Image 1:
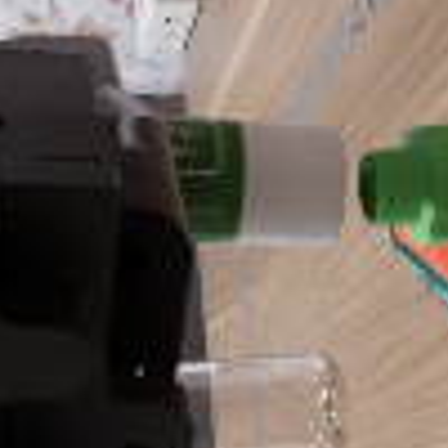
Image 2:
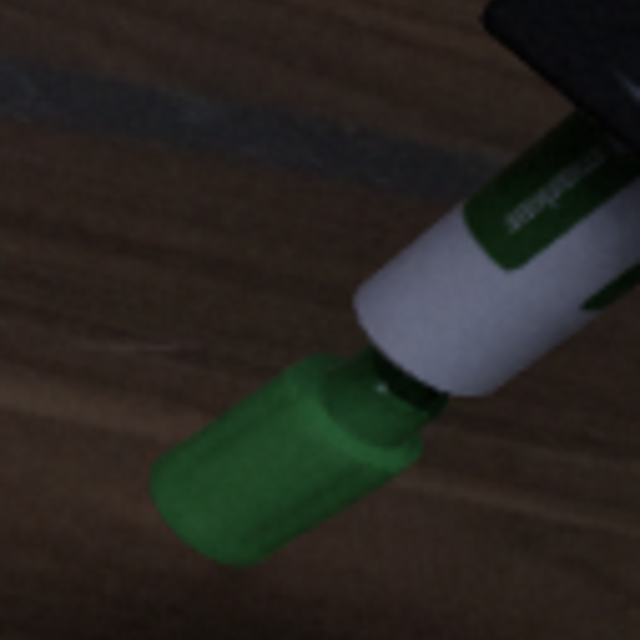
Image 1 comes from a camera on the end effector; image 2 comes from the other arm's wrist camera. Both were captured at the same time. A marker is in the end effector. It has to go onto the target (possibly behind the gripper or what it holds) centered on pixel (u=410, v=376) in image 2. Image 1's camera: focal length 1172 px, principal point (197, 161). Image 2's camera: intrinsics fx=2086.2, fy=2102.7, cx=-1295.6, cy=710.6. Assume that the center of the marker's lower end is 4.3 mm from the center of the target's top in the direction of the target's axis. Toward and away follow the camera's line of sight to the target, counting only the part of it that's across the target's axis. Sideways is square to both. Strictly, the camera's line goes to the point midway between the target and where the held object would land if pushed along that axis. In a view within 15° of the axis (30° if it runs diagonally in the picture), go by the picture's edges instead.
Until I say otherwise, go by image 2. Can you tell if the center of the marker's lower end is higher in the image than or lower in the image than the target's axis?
Higher
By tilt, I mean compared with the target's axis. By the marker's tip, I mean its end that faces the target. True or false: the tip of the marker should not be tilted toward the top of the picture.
False
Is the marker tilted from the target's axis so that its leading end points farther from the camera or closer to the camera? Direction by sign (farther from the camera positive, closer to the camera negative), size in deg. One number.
-4
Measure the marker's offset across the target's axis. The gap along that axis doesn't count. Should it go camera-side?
No.
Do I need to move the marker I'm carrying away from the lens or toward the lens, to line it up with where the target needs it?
I need to move it away from the lens.
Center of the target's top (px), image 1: (367, 188)
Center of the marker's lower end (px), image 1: (332, 186)
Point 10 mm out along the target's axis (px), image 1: (297, 191)
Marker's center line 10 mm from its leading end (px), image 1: (262, 183)
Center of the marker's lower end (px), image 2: (422, 340)
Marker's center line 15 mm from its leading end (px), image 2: (548, 243)
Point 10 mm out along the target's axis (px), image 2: (493, 321)
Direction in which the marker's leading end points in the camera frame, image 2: [-0.22, 0.54, 0.81]
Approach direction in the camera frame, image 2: [-0.20, 0.46, 0.86]
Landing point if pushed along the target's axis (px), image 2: (387, 364)
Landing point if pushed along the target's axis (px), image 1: (361, 185)
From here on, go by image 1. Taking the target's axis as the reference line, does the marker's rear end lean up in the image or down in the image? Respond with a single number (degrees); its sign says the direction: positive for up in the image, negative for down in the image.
5
